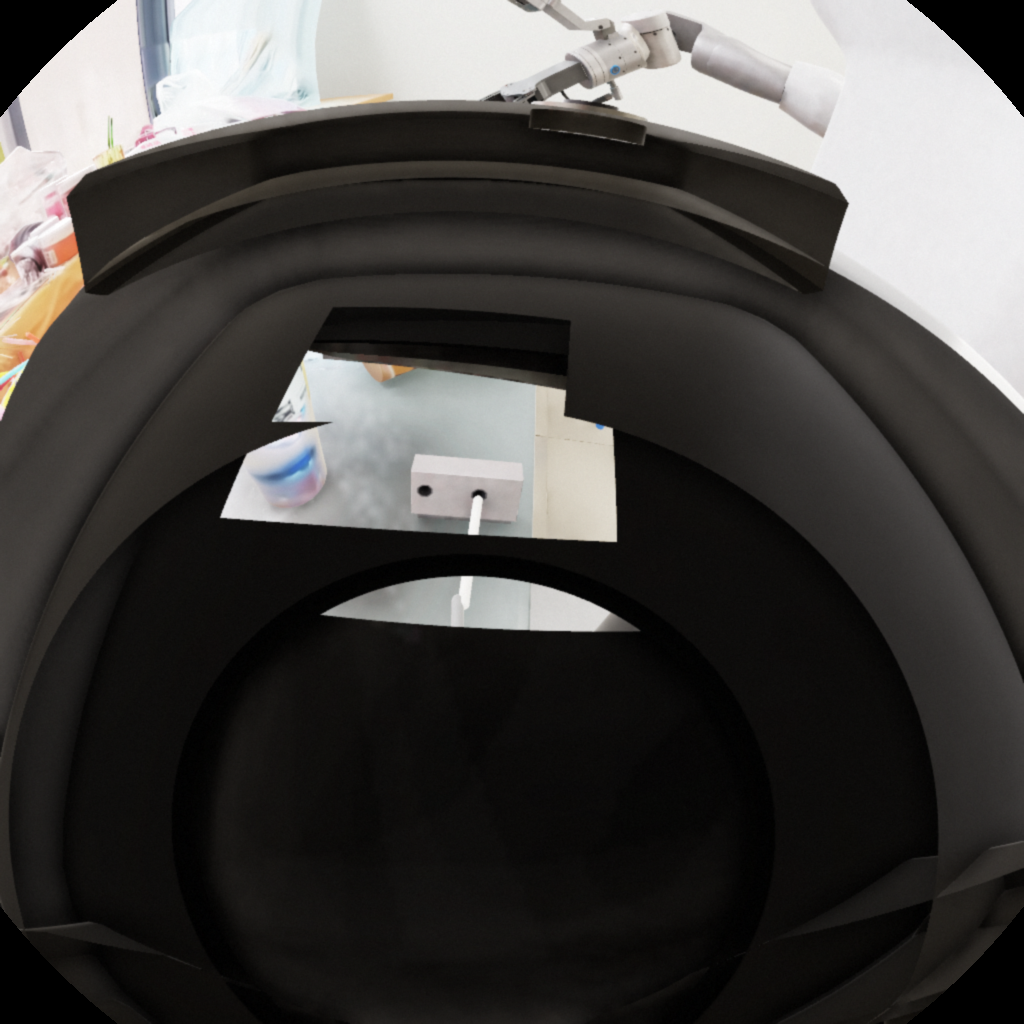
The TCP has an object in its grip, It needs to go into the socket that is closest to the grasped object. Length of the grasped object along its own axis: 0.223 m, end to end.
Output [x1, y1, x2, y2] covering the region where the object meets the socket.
[430, 460, 530, 560]
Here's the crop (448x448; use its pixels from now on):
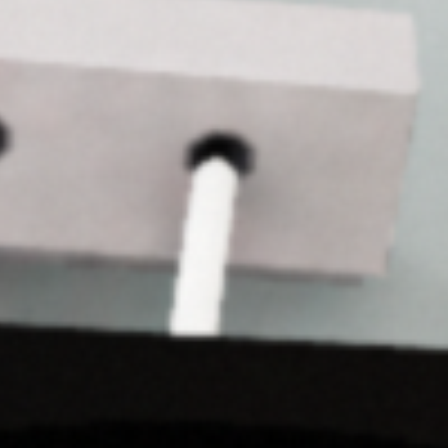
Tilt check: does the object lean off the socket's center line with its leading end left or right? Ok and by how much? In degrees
0 deg
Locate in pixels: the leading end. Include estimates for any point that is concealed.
(215, 168)
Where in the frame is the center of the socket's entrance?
(220, 158)
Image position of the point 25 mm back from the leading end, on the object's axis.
(210, 280)
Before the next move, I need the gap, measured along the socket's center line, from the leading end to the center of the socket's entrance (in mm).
2.4 mm
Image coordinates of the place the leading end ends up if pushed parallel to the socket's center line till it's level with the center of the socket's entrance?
(216, 158)
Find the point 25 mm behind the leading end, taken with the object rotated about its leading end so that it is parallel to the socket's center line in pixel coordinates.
(211, 278)
